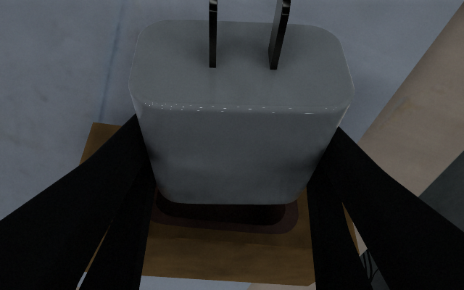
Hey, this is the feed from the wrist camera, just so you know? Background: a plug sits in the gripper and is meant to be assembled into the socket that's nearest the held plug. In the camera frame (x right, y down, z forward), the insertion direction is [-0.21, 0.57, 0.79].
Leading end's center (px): x=230, y=168
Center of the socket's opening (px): x=222, y=184
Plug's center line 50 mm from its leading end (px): x=243, y=54
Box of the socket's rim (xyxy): [150, 144, 287, 227]
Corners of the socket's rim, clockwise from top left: x=162, y=144, x=280, y=160, x=287, y=227, x=150, y=215
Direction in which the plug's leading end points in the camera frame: [-0.06, 0.55, 0.83]
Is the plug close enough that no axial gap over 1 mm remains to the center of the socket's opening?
No
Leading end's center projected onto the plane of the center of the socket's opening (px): x=221, y=192
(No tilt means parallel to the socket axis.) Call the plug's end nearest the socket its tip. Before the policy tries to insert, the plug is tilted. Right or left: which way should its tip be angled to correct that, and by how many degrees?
Left, 8 degrees
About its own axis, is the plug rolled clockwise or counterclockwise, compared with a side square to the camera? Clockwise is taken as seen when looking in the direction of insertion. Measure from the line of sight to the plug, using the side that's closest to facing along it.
Counterclockwise
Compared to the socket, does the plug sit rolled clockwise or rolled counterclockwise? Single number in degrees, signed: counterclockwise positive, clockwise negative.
2
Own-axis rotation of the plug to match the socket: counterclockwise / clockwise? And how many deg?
Clockwise, 2 deg
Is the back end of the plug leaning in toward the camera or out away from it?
toward
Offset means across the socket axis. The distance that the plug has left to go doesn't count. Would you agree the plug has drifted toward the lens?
Yes
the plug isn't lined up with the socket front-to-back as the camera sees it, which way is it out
forward, toward the camera
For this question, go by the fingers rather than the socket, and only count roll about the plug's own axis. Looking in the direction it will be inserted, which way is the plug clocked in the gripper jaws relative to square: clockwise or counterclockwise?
Counterclockwise
